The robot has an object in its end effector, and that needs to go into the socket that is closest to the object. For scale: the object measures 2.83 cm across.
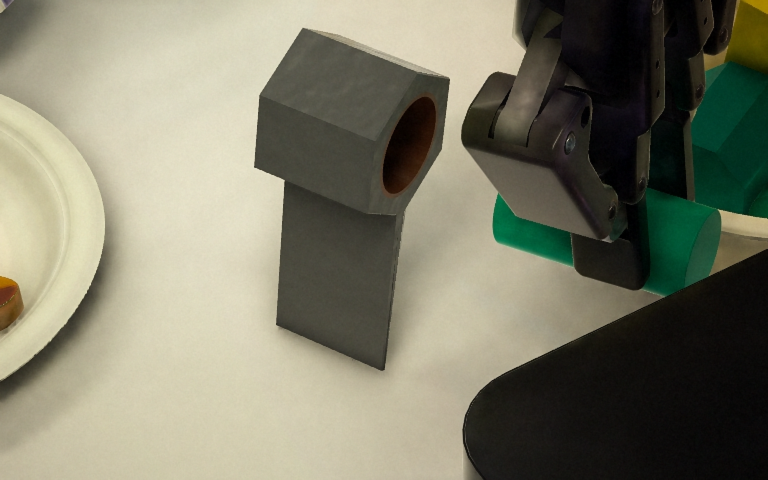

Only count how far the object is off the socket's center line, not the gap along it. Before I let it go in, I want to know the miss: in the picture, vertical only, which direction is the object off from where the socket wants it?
Down
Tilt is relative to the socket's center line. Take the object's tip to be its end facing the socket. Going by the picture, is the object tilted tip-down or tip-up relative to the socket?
tip-down
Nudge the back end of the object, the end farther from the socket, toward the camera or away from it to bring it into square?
Toward the camera
